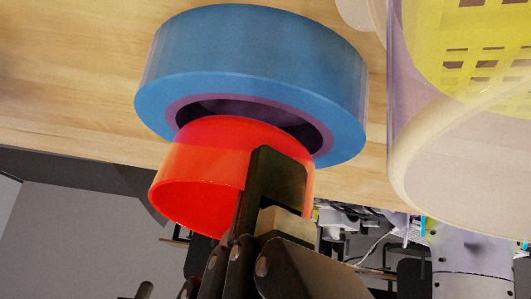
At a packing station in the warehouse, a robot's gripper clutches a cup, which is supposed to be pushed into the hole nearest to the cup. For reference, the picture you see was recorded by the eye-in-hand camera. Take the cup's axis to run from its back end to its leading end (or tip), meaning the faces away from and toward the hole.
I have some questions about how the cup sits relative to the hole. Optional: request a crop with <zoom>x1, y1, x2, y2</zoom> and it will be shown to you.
<zoom>80, 20, 350, 290</zoom>
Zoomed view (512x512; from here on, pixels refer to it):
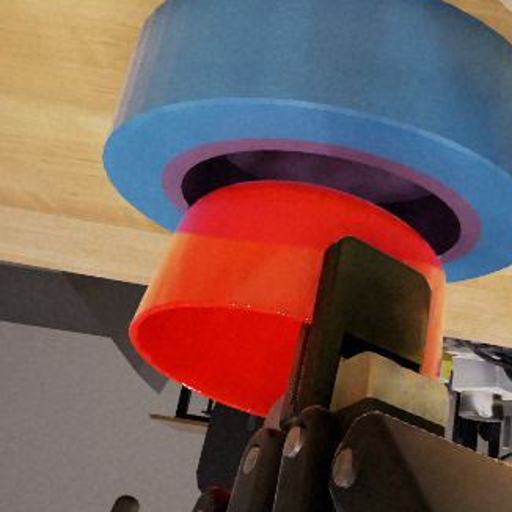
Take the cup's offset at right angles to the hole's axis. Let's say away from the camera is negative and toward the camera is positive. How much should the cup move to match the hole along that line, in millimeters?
+3.0 mm
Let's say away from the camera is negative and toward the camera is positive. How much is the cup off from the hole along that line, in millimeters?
-3.0 mm
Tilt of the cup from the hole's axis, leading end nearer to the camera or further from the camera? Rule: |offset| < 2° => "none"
Further
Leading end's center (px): (316, 251)
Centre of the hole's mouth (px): (320, 218)
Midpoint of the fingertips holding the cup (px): (370, 271)
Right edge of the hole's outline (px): (456, 242)
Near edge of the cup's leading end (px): (330, 182)
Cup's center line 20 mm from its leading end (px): (297, 321)
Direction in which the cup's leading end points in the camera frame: [0.20, -0.84, 0.50]
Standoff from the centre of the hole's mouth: 8.2 mm
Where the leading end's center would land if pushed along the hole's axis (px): (321, 222)
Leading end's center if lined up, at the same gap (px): (315, 247)
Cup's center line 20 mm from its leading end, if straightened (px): (302, 326)
